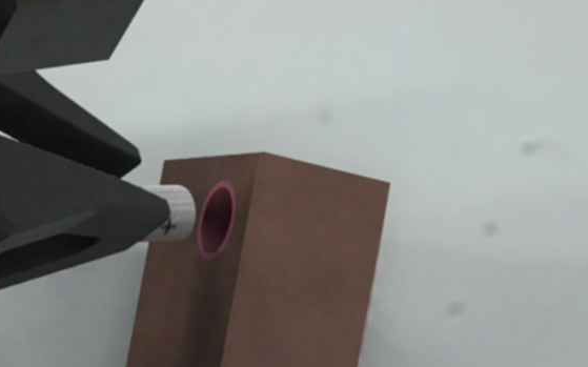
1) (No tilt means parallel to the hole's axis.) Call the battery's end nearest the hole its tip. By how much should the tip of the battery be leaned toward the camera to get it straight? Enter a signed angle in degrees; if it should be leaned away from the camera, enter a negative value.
13°

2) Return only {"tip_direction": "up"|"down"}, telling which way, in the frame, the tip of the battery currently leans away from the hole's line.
{"tip_direction": "up"}

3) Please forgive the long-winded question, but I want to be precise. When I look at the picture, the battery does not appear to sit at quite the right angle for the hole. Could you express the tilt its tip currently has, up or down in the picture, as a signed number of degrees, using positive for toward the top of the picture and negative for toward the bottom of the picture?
+12°
